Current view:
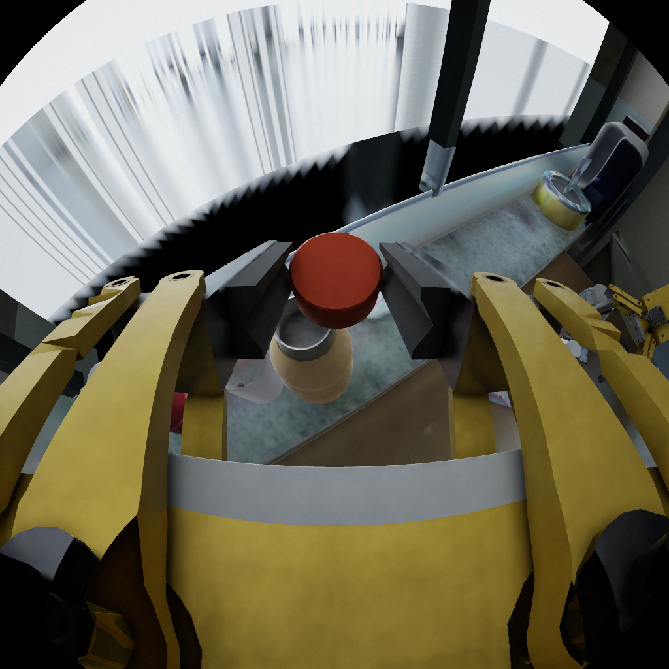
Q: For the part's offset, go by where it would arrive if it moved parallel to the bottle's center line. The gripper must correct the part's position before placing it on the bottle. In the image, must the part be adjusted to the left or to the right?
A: To the left
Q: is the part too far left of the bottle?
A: no
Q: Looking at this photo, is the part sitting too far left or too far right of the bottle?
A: It's sitting too far right.
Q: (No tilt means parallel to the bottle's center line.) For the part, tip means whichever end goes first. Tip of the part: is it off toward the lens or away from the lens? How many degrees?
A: Away from the lens, 5.3°
